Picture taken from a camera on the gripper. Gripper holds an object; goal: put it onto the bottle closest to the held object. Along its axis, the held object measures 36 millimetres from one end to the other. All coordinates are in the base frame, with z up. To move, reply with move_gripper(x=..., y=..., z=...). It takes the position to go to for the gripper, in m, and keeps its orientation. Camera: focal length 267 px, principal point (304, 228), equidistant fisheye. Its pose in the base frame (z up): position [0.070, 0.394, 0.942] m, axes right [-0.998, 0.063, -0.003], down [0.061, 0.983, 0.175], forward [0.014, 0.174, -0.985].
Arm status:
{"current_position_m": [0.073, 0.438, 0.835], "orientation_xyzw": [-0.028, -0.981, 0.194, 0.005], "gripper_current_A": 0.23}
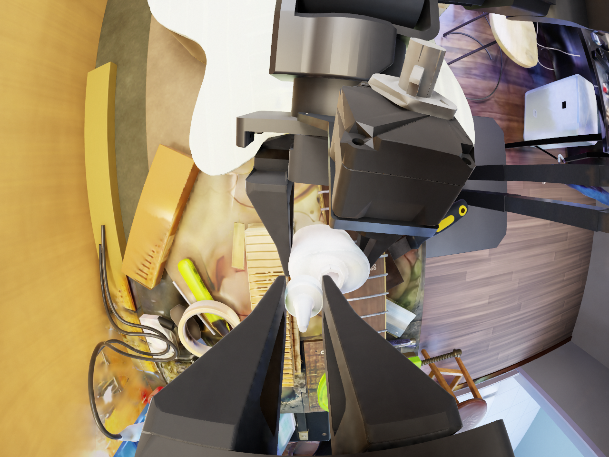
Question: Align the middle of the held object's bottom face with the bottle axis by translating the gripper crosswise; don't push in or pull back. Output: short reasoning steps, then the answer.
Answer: Now at [0.073, 0.438, 0.835]
Move by [-0.013, 0.000, 0.000]
x: 0.073 - 0.013 = 0.060
y: 0.438 + 0.000 = 0.438
z: 0.835 + 0.000 = 0.835
So: move_gripper(x=0.060, y=0.438, z=0.835)
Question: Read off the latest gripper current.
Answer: 0.23 A
